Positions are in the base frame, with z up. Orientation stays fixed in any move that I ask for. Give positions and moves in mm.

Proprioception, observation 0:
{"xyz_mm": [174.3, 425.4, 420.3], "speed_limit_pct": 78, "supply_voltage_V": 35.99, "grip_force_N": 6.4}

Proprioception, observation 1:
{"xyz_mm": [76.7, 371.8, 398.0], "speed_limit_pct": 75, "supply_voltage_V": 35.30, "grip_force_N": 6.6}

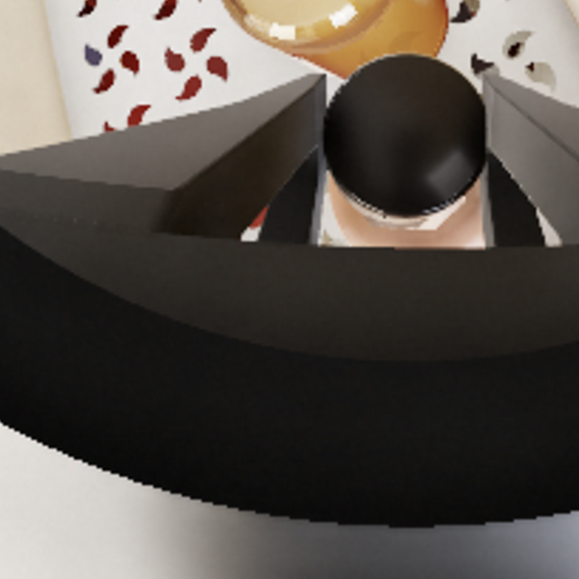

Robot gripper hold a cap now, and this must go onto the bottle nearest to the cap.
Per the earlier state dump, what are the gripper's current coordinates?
[76.7, 371.8, 398.0]

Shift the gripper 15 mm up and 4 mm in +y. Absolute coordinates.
[76.7, 375.8, 413.0]

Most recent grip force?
6.6 N
